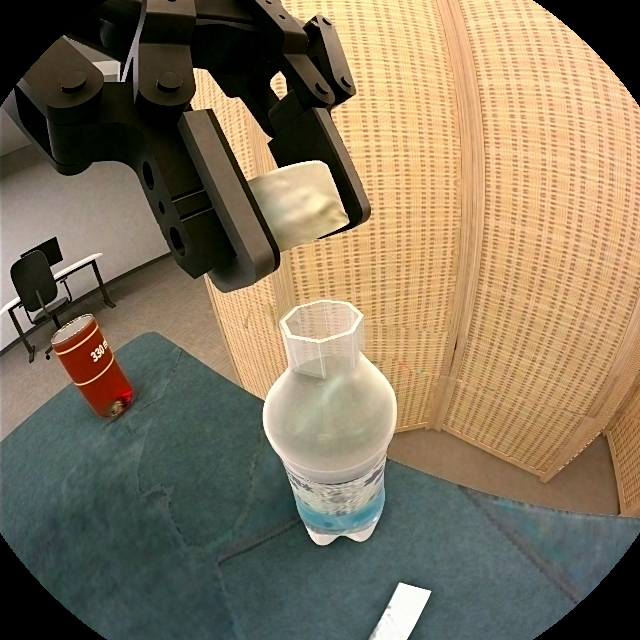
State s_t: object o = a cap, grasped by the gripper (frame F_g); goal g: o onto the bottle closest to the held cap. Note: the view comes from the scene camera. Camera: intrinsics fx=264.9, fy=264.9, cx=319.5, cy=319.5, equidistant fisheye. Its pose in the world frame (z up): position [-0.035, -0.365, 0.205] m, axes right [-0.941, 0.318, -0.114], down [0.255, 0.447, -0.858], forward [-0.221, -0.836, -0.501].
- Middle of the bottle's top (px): (321, 318)
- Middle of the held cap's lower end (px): (292, 240)
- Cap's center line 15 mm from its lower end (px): (272, 188)
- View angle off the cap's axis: 85 deg
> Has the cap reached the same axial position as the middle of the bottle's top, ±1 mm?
No
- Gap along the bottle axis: 26 mm
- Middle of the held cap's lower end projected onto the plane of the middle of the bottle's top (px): (305, 323)
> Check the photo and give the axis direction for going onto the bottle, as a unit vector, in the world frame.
[0.00, 0.00, -1.00]
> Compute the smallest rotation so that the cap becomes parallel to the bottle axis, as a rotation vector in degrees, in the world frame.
[-9, -11, 0]
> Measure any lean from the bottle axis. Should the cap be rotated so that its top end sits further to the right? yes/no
yes
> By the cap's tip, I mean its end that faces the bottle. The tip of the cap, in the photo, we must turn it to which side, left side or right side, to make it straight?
left
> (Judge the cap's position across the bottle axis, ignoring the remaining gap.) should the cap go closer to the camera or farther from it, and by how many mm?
farther from the camera, 2 mm
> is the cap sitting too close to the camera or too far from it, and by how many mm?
too close to the camera, 2 mm
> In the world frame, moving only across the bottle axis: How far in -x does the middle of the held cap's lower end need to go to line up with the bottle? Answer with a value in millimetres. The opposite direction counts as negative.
+5
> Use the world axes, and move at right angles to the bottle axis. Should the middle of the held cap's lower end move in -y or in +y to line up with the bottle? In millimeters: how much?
-y, 1 mm
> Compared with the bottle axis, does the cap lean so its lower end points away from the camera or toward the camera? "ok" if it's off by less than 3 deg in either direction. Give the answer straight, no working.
Toward
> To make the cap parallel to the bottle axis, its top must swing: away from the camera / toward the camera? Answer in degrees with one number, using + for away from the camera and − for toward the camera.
-6
